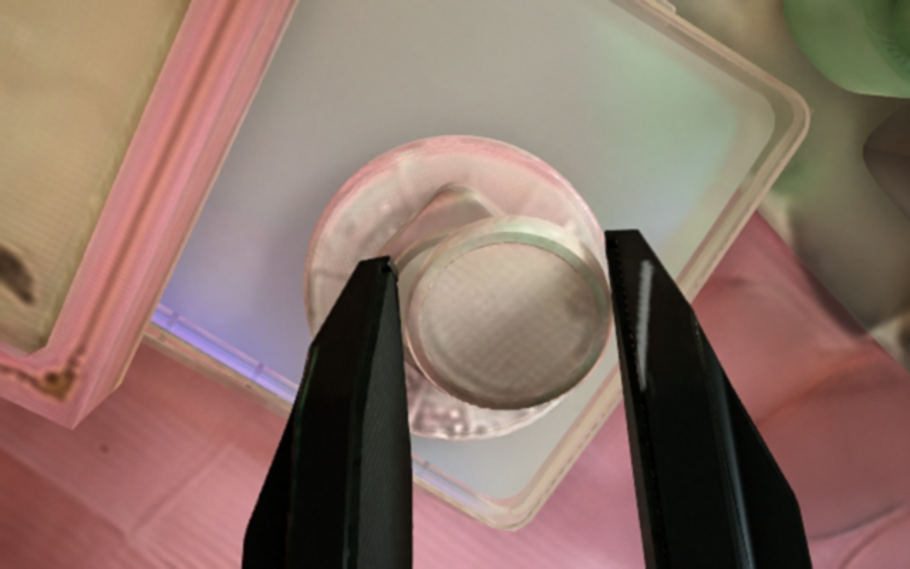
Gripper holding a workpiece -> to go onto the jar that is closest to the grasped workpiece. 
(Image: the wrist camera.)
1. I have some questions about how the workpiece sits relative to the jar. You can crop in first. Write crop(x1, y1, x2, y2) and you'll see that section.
crop(360, 40, 750, 430)
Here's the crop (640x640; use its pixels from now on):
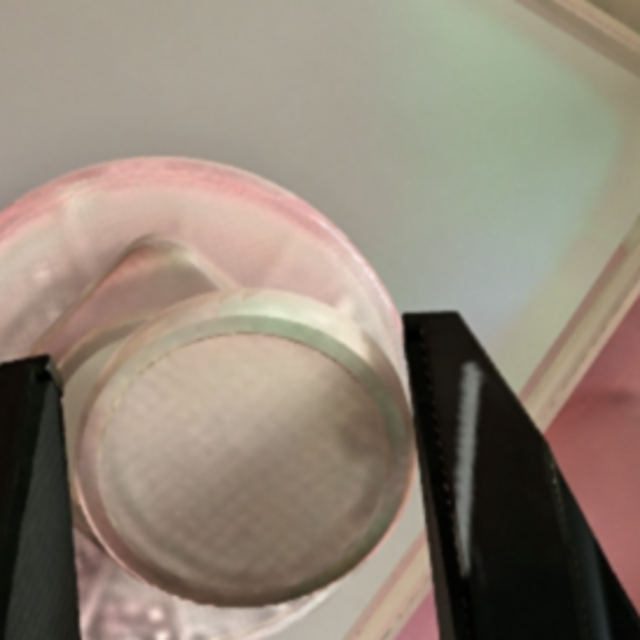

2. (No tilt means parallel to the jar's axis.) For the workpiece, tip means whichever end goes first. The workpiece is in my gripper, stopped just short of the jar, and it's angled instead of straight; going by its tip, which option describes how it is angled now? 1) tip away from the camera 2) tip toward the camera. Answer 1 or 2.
2

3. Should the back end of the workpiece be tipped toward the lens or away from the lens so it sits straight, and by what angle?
Toward the lens, 3.7°

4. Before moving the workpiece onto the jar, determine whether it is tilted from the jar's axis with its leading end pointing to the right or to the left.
Right

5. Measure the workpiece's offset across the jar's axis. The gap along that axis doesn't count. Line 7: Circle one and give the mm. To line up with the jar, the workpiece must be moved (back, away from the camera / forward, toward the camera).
Back, away from the camera, 2 mm

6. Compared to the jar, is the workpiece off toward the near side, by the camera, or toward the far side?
Toward the near side, 2 mm.
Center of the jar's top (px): [161, 435]
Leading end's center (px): [245, 441]
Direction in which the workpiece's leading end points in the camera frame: [0.10, -0.34, 0.93]
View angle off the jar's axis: 17.7°
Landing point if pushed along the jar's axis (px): [240, 414]
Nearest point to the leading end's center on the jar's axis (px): [161, 462]
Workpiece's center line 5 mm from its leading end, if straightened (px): [248, 458]
